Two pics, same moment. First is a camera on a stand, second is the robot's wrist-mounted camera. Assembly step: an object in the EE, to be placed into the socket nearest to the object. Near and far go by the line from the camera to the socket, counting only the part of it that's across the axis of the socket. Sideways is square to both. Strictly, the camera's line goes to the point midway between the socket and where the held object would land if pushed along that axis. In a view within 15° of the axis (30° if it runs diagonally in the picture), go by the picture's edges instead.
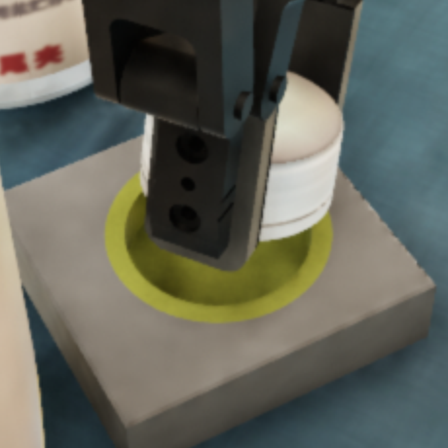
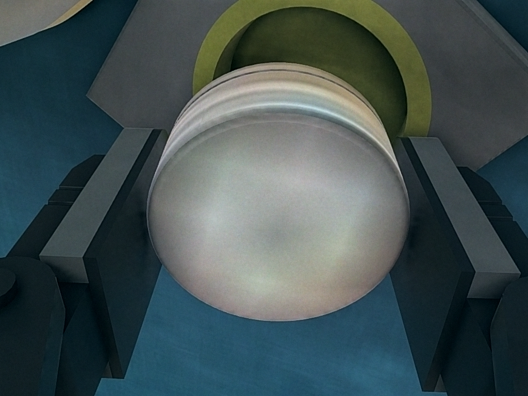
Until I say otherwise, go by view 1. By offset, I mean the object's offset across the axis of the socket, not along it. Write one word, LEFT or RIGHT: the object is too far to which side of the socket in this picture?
RIGHT

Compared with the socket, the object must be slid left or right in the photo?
Left
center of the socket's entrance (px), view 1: (217, 230)
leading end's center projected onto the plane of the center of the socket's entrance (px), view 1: (235, 237)

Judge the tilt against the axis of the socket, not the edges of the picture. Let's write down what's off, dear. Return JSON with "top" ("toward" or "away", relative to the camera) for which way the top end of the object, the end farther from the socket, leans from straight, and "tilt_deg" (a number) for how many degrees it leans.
{"top": "away", "tilt_deg": 14}
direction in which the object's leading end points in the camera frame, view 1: [-0.06, 0.81, 0.58]
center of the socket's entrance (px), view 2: (303, 111)
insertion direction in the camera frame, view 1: [0.08, 0.65, 0.76]
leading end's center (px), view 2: (277, 171)
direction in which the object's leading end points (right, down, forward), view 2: [0.03, -0.55, 0.83]
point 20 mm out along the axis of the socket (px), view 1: (216, 170)
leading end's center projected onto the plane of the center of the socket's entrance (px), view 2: (301, 130)
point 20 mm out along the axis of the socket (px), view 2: (277, 154)

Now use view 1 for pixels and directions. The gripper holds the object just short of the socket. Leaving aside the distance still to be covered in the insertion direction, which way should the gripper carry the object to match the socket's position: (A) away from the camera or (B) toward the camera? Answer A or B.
A
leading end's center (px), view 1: (235, 183)

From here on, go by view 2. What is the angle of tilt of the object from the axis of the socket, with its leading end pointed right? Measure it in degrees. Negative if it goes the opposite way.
-14
